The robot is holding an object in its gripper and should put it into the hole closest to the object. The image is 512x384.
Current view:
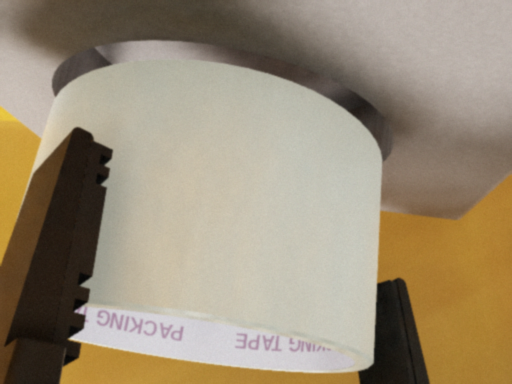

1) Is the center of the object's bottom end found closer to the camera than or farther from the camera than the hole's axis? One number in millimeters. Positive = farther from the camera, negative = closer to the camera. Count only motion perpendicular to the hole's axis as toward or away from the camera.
-2.0

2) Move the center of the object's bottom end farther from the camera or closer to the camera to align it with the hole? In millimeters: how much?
farther, 2.0 mm

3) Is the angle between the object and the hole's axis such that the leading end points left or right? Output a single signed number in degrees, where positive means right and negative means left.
-1

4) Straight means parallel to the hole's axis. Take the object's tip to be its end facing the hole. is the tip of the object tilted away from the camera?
yes
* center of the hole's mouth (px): (223, 131)
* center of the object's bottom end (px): (217, 156)
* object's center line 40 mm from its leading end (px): (191, 309)
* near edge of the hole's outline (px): (239, 49)
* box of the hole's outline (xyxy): [53, 40, 393, 183]
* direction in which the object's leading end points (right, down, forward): [0.13, -0.92, 0.38]
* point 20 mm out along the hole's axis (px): (210, 202)
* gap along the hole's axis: 8.0 mm
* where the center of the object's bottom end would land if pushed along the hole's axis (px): (222, 128)
